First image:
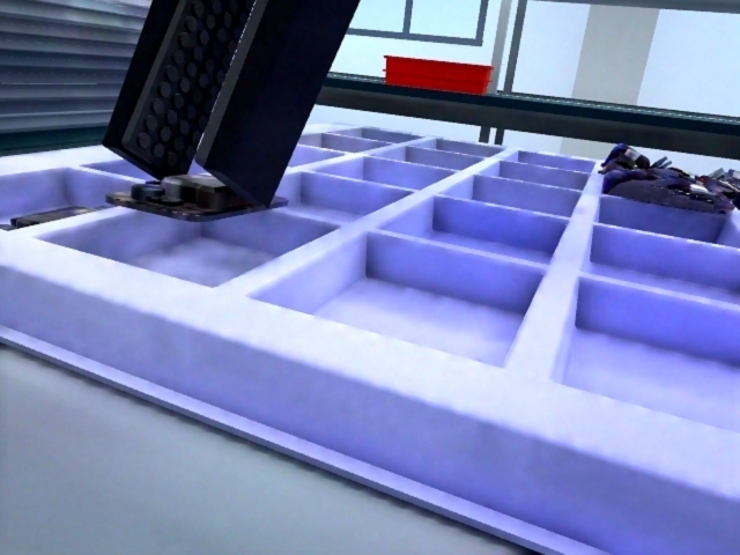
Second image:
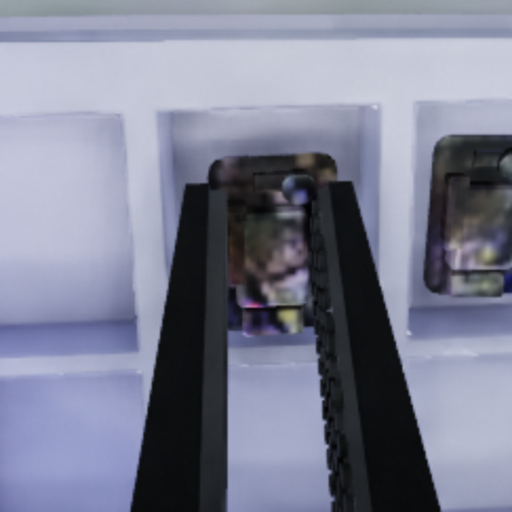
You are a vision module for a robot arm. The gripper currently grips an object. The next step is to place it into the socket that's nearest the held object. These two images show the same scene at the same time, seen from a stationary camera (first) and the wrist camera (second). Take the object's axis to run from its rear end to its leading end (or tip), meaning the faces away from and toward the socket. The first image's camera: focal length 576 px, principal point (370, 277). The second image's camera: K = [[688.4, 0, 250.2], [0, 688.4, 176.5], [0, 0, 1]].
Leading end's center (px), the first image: (205, 202)
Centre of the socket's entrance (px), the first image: (204, 230)
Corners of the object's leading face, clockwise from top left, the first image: (96, 200), (210, 187), (294, 204), (197, 223)
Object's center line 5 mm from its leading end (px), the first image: (206, 181)
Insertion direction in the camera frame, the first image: [-0.10, 0.93, 0.34]
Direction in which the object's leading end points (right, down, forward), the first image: [-0.13, 0.95, 0.28]
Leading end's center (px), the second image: (274, 243)
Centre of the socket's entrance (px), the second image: (271, 232)
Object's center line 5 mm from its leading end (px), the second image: (276, 254)
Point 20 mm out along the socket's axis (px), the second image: (279, 266)
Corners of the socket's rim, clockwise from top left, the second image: (155, 110), (381, 103), (376, 341), (170, 350)
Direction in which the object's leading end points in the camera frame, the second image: [-0.04, -0.33, 0.94]
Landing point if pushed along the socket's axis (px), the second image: (272, 232)
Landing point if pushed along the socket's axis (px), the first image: (205, 230)
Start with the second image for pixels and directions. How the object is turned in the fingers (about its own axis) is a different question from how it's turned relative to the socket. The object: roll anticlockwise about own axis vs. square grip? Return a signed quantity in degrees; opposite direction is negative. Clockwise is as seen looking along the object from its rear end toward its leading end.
1.8
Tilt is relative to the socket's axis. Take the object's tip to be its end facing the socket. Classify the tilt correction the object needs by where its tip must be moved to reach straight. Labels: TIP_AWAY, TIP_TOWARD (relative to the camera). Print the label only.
TIP_AWAY
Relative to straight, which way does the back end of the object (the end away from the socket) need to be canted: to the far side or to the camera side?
Camera side
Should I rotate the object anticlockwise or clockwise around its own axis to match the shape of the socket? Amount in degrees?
0.9° clockwise
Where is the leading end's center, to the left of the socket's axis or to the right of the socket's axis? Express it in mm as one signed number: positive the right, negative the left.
0.0
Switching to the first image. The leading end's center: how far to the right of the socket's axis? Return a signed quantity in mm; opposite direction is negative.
0.1
